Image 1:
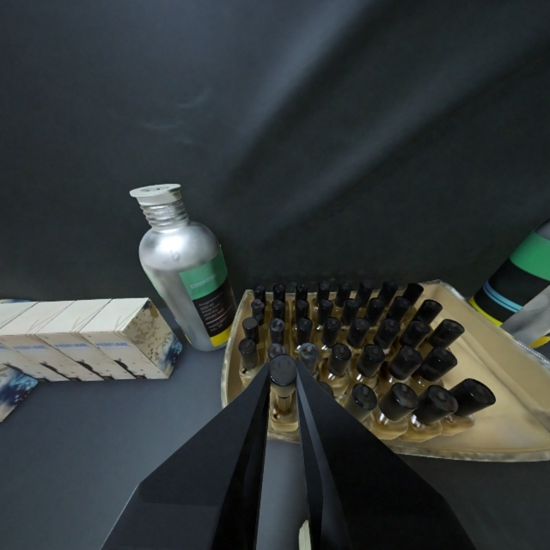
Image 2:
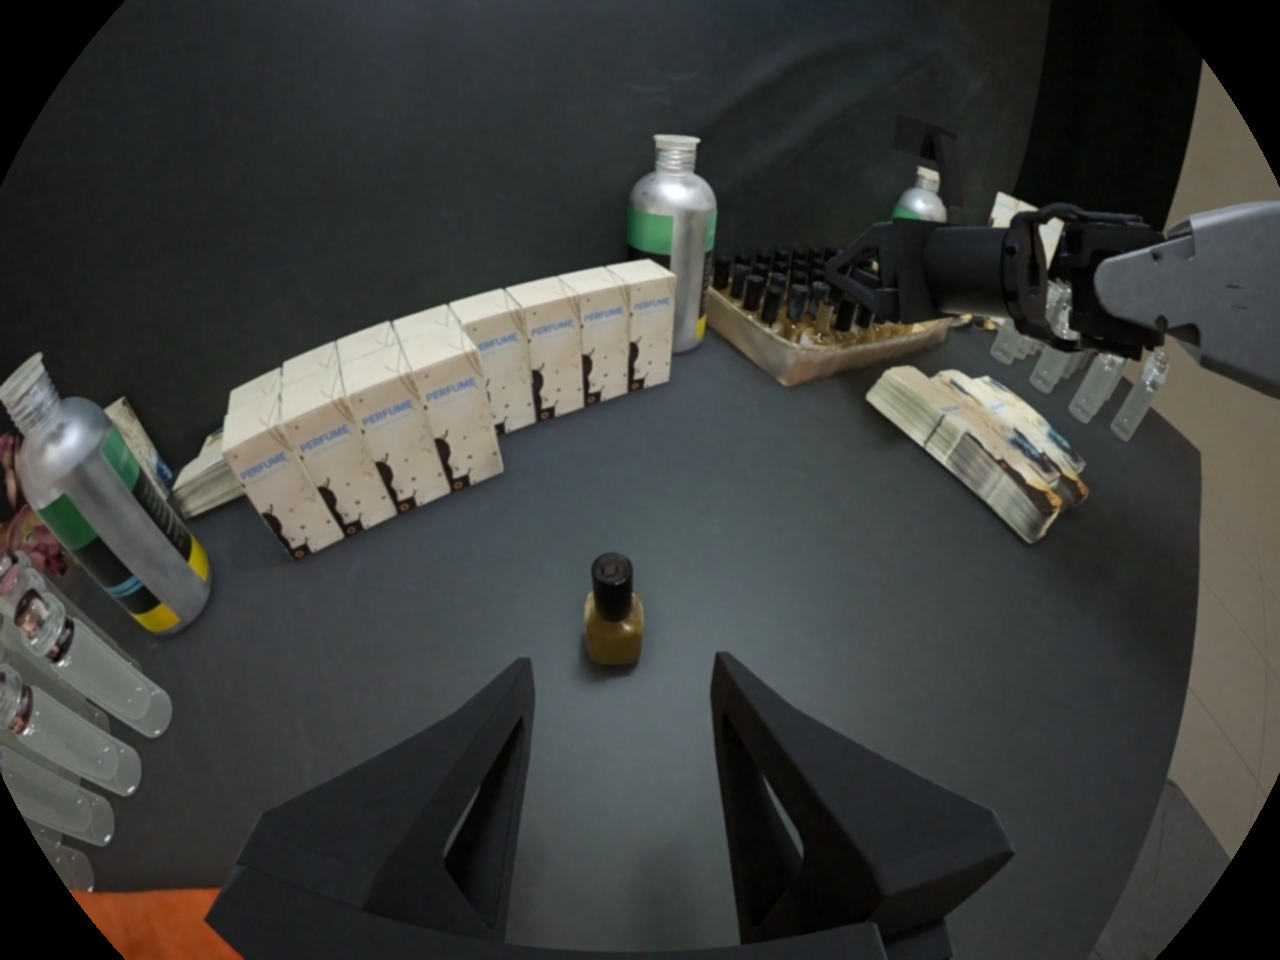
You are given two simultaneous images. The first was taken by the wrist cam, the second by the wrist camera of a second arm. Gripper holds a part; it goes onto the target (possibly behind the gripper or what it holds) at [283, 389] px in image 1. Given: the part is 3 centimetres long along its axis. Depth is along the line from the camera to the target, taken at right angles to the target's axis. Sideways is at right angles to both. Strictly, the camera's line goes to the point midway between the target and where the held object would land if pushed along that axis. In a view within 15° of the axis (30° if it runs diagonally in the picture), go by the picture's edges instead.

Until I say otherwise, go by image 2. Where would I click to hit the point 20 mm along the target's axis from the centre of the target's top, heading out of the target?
(831, 282)

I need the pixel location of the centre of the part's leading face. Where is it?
(834, 284)

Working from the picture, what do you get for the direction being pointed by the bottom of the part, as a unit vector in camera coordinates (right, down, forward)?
[-0.10, 0.60, 0.79]

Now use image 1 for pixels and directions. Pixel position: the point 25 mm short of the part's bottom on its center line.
(282, 371)

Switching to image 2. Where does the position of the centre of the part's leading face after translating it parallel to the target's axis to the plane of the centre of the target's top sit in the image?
(829, 305)

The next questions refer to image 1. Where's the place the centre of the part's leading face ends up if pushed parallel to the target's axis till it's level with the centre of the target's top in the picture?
(283, 393)

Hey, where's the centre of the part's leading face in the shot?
(283, 382)

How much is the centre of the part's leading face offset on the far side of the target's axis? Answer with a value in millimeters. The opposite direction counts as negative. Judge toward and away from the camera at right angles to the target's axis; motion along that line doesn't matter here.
-3

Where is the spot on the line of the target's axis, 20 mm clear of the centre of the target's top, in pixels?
(283, 377)

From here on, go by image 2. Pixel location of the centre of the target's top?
(826, 303)

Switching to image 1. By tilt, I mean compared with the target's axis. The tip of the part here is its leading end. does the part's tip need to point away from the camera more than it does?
no

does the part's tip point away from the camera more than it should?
yes

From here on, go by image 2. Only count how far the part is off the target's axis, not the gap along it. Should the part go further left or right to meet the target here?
left
